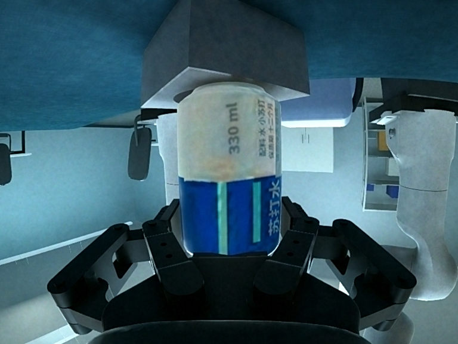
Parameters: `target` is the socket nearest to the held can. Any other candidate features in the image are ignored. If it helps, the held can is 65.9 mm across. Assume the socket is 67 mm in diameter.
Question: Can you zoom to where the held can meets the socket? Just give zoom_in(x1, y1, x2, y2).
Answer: zoom_in(100, 20, 370, 290)
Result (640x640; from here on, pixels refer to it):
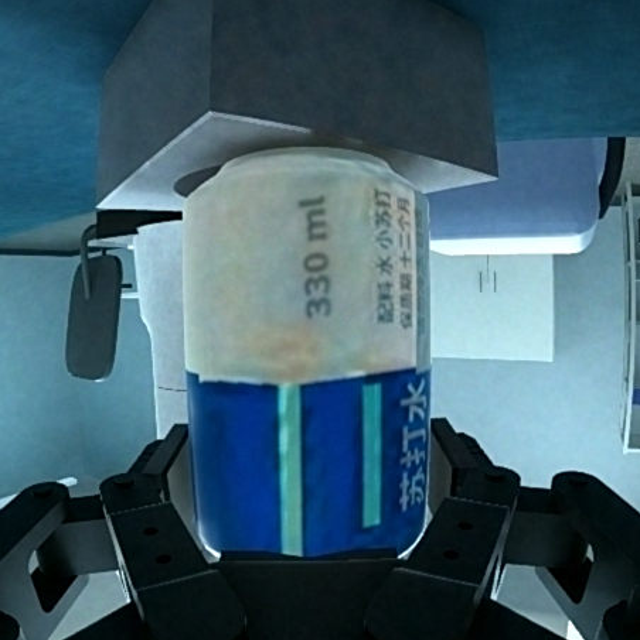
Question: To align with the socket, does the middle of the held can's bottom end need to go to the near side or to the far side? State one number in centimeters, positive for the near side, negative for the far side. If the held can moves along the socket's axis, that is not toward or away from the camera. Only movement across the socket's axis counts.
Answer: -2.29
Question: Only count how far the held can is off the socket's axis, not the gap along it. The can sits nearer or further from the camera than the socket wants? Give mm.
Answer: Nearer, 22.9 mm.
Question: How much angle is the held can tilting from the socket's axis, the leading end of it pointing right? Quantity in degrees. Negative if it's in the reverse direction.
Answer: 0
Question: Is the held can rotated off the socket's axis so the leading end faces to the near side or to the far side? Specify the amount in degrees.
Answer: 0°
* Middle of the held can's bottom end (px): x=304, y=171
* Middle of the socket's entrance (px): x=280, y=187
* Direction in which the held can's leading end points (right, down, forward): [-0.02, -0.99, -0.10]
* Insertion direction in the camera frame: [-0.02, -0.99, -0.11]
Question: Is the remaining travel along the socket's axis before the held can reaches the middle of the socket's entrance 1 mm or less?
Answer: Yes
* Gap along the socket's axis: 0.08 cm
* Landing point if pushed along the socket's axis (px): x=304, y=169
